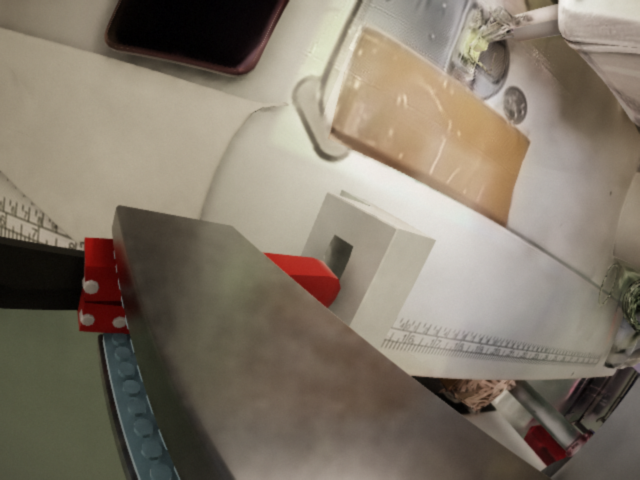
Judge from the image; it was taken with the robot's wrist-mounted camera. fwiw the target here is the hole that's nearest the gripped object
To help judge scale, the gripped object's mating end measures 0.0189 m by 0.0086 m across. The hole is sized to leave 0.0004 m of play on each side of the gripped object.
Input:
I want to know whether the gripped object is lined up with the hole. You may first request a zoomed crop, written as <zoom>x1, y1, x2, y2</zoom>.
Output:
<zoom>210, 170, 420, 380</zoom>
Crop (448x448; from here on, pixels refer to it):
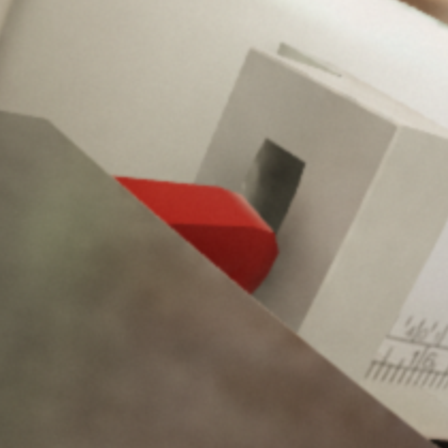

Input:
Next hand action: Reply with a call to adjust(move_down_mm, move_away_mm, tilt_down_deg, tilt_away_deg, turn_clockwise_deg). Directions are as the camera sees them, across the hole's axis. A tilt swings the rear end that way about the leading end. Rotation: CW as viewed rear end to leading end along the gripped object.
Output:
adjust(-6.9, 0.0, -1, 2, -12)
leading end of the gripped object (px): (249, 260)
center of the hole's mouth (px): (257, 212)
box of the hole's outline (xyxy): [211, 135, 308, 288]
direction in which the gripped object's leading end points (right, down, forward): [0.67, 0.11, 0.73]
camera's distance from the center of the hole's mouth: 9.7 cm
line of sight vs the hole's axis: 42°
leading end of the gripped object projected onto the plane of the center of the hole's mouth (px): (255, 260)
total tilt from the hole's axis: 2°
